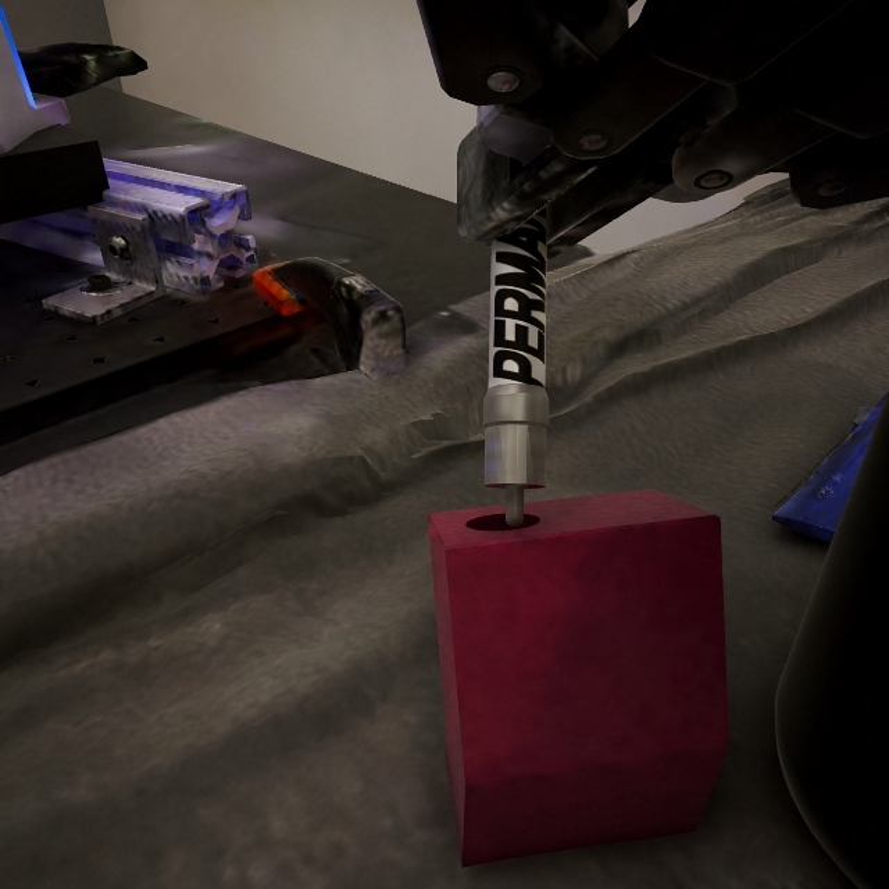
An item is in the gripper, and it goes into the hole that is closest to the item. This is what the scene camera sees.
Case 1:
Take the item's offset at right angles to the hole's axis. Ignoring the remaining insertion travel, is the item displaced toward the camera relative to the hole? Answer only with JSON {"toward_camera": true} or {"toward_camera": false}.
{"toward_camera": true}

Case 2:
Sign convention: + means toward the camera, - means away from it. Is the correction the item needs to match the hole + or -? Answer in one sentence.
The correction is -.

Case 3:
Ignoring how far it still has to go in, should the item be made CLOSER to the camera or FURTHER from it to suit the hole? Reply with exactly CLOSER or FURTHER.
FURTHER

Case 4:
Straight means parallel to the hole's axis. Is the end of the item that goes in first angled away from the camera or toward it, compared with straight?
toward

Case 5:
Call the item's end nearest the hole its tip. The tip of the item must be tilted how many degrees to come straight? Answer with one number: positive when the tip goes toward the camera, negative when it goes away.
-16°

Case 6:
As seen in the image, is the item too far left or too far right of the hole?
Too far right

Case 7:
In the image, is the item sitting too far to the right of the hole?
Yes

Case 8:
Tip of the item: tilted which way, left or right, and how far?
5° to the left
